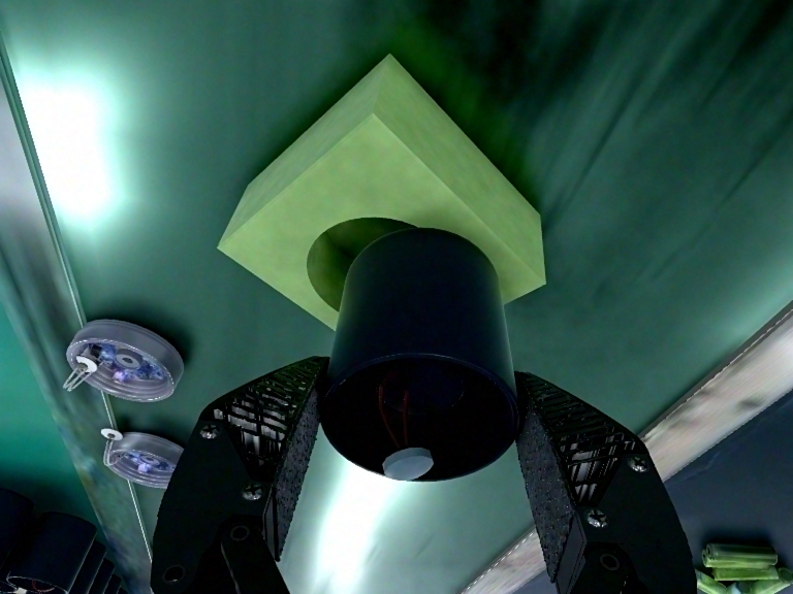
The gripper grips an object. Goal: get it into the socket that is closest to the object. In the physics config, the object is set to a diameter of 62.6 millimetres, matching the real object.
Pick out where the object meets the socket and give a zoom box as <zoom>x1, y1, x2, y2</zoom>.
<zoom>270, 180, 680, 590</zoom>
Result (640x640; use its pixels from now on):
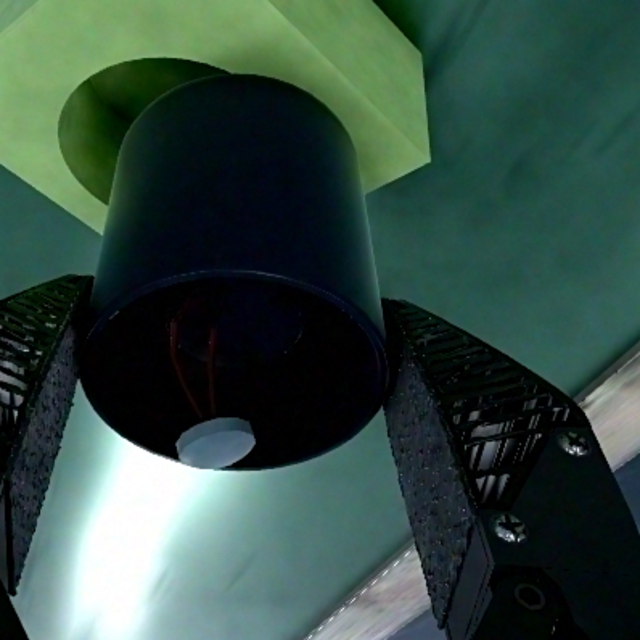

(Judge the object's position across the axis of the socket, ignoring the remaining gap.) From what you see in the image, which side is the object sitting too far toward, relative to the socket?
The right

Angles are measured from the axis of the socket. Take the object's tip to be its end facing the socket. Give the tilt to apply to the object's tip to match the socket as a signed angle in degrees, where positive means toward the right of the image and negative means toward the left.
+3.1°

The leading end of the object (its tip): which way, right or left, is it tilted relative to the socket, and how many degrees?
Left, 3.1°

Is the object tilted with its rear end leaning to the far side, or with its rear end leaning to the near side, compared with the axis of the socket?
Near side

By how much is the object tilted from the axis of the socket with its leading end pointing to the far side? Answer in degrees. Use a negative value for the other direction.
8.8

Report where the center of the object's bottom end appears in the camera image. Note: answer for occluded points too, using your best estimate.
(237,172)

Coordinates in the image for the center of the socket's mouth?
(175,151)

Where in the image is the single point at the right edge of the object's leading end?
(353,186)

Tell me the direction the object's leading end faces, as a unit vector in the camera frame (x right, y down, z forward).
[0.05, -0.62, 0.78]

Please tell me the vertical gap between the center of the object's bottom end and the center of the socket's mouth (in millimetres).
5.0

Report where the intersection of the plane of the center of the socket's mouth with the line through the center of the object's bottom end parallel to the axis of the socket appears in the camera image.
(239,158)

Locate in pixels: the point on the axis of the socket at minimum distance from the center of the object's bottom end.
(172,165)
